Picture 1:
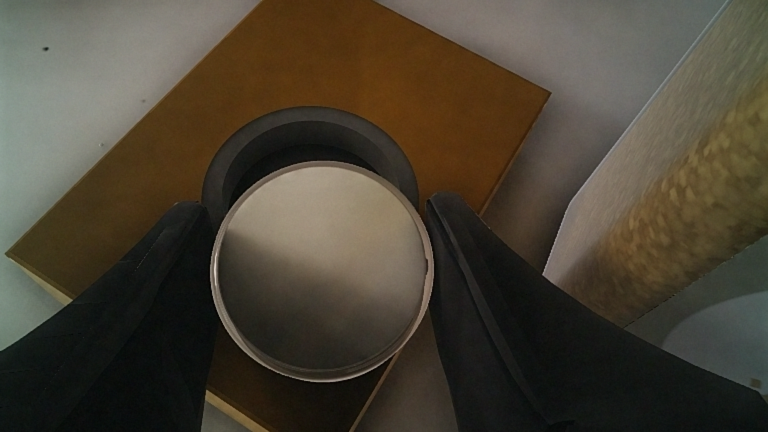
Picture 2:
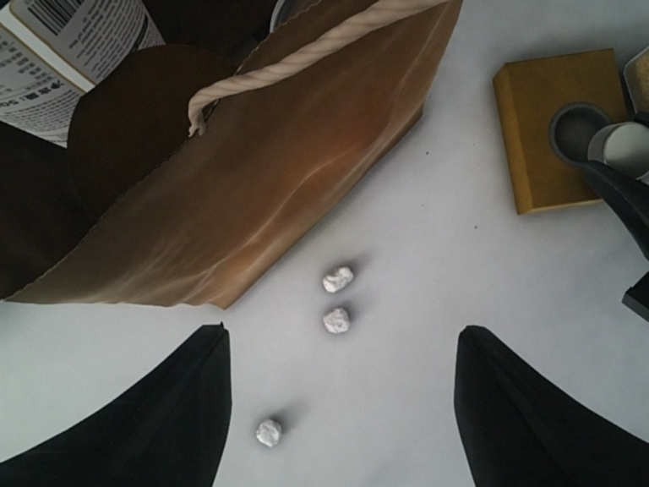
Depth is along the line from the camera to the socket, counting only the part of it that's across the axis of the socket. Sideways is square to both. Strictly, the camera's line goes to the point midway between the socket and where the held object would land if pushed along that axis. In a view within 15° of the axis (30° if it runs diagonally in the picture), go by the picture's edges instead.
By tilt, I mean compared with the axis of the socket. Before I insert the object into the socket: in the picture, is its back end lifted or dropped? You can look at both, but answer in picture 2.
Dropped
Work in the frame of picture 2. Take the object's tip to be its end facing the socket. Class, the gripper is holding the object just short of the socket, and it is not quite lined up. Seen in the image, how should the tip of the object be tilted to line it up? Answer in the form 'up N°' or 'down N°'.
down 12°
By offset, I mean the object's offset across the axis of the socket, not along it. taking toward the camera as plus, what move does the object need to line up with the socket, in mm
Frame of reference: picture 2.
+8.2 mm
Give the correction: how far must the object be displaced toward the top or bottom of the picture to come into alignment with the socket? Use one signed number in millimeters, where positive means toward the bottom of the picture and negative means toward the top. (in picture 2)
-22.1 mm
